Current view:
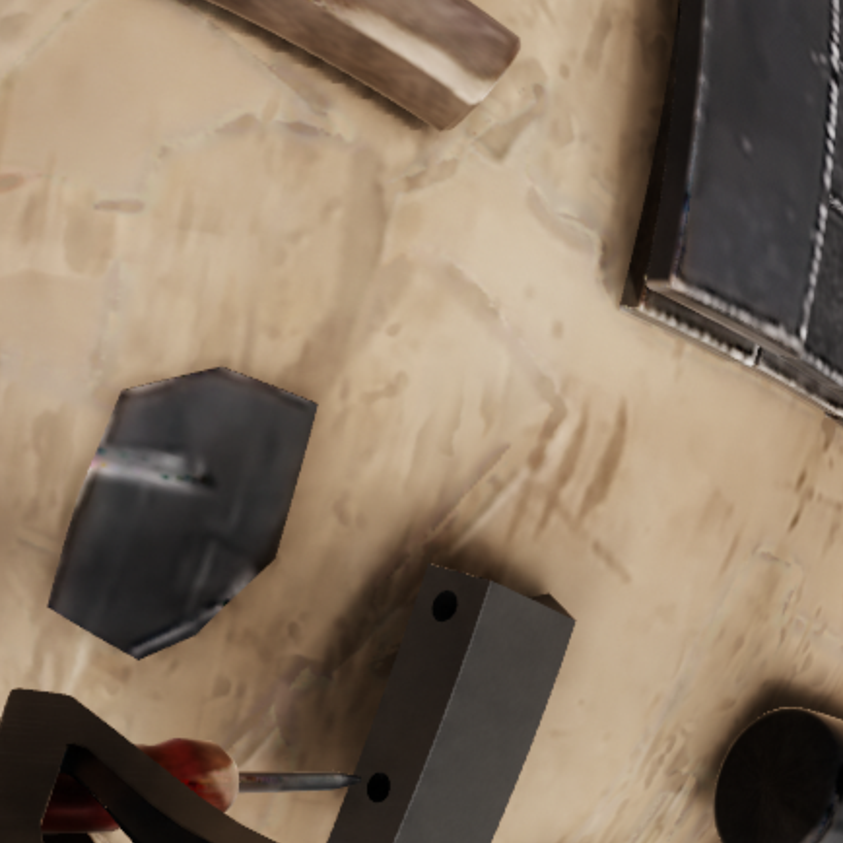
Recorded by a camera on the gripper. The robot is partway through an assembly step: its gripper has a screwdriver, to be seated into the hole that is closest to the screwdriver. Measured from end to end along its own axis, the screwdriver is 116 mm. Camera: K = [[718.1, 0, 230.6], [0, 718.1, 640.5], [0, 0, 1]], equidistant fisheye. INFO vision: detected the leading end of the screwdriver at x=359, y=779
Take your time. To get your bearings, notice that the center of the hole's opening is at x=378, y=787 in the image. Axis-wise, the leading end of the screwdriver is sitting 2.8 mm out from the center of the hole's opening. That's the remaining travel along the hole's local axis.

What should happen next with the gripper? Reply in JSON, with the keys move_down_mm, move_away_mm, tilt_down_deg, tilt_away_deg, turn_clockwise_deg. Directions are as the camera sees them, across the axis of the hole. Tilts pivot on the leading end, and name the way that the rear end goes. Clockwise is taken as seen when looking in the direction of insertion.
{"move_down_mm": 1.4, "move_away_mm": -3.6, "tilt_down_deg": -5, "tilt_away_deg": 2, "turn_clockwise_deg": 0}
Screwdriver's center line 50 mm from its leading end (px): x=179, y=782
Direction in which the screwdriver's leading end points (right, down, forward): [0.79, 0.11, 0.60]
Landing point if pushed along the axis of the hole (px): x=367, y=780
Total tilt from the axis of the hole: 5°
